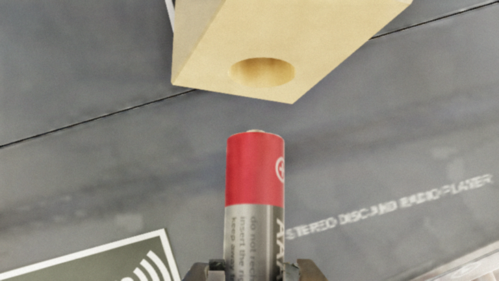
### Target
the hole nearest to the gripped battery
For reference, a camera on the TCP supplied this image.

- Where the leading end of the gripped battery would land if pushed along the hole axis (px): (255,72)
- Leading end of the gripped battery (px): (255,132)
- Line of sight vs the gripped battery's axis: 73°
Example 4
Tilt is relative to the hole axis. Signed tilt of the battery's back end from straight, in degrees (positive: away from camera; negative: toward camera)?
+4°
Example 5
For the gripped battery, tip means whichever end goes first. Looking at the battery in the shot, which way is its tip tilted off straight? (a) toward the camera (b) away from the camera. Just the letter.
a
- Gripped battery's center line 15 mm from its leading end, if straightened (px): (255,214)
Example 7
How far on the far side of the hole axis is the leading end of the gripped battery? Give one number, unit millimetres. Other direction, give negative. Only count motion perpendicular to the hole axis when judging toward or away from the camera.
-0.6
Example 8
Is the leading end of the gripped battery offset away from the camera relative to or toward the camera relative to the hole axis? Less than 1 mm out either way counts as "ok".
ok
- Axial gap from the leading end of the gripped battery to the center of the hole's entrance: 11.9 mm
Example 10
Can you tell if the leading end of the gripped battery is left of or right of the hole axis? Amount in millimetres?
Left, 1.2 mm
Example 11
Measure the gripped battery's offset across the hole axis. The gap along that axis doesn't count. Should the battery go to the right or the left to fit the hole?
It should go to the right.
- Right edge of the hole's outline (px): (296,73)
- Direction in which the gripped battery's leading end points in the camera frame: [0.02, -0.96, 0.27]
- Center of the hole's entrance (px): (262,73)
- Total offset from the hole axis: 1.3 mm
